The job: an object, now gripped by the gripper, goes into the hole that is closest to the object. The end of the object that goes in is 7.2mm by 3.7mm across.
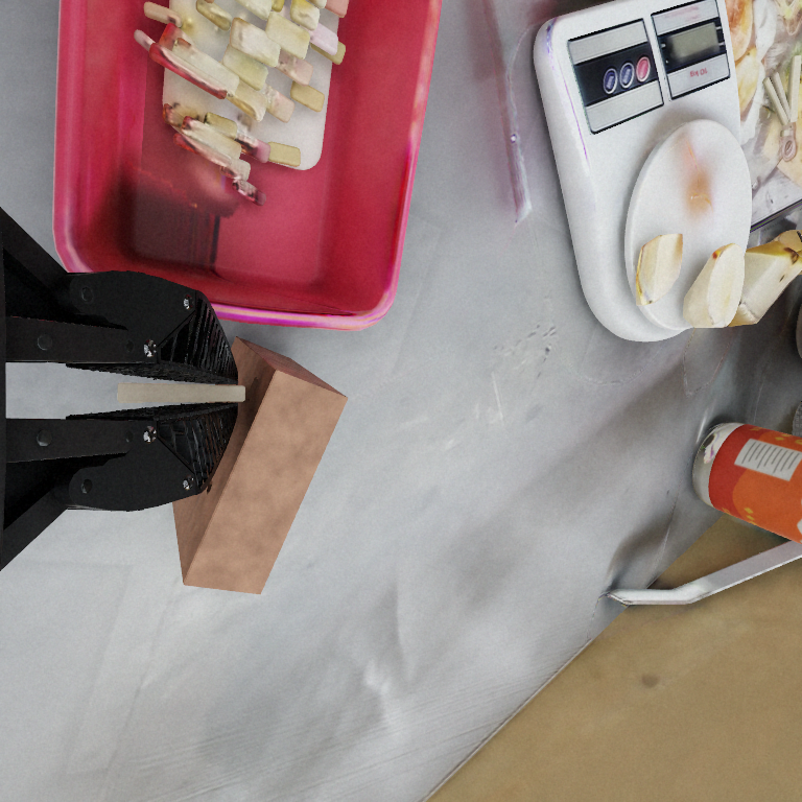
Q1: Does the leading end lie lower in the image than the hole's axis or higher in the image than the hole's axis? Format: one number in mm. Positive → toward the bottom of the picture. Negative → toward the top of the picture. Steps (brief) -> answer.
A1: Leading end at (244, 393), hole at (252, 388)
Gap along the axis ≈ 0.8 mm
Pushed straight in, it lands at (246, 394)
Its miss has a component of 7.4 px toward the bottom of the picture
Scale that way ≈ 2.41 px/mm
Offset = 7.4 / 2.41 = 3.1 mm
=> +3.1
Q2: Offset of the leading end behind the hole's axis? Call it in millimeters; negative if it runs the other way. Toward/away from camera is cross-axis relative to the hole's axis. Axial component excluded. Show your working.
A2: Leading end at (244, 393), hole at (252, 388)
Gap along the axis ≈ 0.8 mm
Pushed straight in, it lands at (246, 394)
Its miss has a component of 3.5 px away from the viewer
Scale that way ≈ 0.65 px/mm
Offset = 3.5 / 0.65 = 5.4 mm
=> +5.4
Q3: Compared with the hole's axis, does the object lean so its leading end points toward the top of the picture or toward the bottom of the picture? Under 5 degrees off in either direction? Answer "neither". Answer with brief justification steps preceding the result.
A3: Leading end at (244, 393)
30 mm back along its center line: (165, 393)
If it were straight, that would be at (170, 367)
The difference has a component of 25.4 px toward the bottom of the picture
At about 2.6 px/mm, that's 25.4 / 2.6 = 9.8 mm
Its tail end leans asin(9.8 / 30) = 19° that way, so its leading end points toward the top of the picture
=> up
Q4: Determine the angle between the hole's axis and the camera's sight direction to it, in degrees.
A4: 75 degrees
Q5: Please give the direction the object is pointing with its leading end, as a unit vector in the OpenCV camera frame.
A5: [0.84, 0.00, 0.55]
